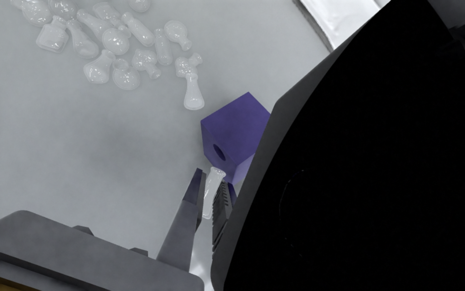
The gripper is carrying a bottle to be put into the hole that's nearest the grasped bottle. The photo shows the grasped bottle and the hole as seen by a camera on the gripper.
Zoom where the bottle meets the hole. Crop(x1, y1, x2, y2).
crop(160, 120, 260, 220)
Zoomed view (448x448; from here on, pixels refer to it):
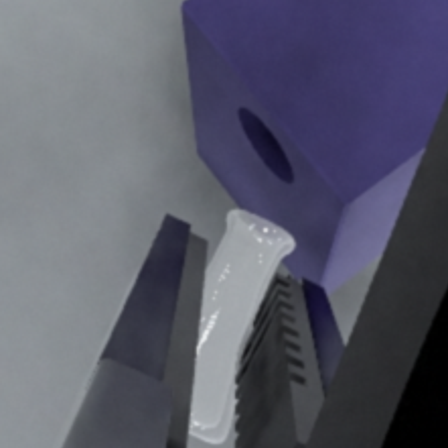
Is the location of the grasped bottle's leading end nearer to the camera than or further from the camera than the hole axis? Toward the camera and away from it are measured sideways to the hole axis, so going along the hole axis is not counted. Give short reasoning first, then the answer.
Leading end at [263, 225], hole at [265, 145]
Gap along the axis ≈ 4.6 mm
Pushed straight in, it lands at [289, 206]
Its miss has a component of 15.1 px further from the camera
Scale that way ≈ 1.83 px/mm
Offset = 15.1 / 1.83 = 8.3 mm
Answer: further
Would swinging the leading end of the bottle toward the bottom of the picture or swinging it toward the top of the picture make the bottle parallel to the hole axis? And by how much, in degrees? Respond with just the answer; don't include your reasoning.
down, 27 deg
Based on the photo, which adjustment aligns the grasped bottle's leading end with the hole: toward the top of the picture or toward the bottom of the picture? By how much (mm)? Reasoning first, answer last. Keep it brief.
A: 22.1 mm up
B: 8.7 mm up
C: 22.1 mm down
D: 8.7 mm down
Leading end at [263, 225], hole at [265, 145]
Gap along the axis ≈ 4.6 mm
Pushed straight in, it lands at [289, 206]
Its miss has a component of 64.0 px toward the bottom of the picture
Scale that way ≈ 7.39 px/mm
Offset = 64.0 / 7.39 = 8.7 mm
Answer: B
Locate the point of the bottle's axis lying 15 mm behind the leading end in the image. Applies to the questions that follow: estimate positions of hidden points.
[213, 325]
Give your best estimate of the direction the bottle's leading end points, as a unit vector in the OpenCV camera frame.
[0.42, -0.83, 0.37]
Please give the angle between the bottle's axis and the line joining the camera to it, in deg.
76 deg
